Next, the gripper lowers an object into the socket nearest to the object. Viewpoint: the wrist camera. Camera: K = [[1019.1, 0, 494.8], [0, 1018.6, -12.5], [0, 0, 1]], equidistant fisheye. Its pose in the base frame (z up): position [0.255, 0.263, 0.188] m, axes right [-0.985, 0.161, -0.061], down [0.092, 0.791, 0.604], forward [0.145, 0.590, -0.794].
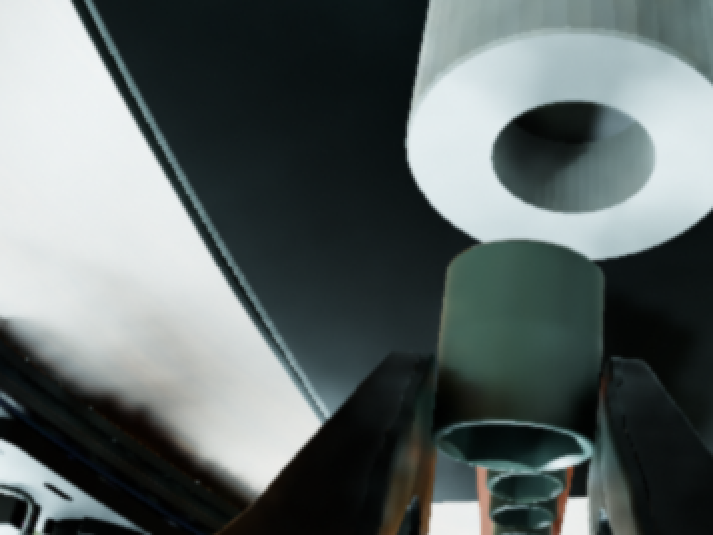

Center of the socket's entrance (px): (573, 160)
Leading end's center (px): (525, 273)
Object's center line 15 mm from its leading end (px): (516, 409)
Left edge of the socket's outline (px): (491, 157)
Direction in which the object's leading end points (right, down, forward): [0.08, -0.72, 0.69]
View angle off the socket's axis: 46.9°
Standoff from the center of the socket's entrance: 14 mm
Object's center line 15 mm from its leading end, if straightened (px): (519, 399)
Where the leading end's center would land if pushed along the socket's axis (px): (531, 171)
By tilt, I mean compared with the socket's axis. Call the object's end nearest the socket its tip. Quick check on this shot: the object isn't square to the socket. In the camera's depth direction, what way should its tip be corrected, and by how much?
Away from the camera, 9.1°
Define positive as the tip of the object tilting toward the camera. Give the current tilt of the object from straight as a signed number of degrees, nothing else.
9.1
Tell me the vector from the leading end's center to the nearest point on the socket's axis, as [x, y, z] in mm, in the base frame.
[-5.0, -1.4, 0.0]
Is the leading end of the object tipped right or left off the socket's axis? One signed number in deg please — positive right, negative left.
1.2
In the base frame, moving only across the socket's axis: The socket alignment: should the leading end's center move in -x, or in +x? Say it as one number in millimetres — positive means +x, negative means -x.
-5
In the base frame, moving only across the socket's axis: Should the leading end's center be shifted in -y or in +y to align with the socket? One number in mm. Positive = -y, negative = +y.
1
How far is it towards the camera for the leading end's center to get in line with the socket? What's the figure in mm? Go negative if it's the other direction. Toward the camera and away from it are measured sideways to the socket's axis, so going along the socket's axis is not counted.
2
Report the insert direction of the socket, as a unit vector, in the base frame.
[0.00, 0.00, -1.00]
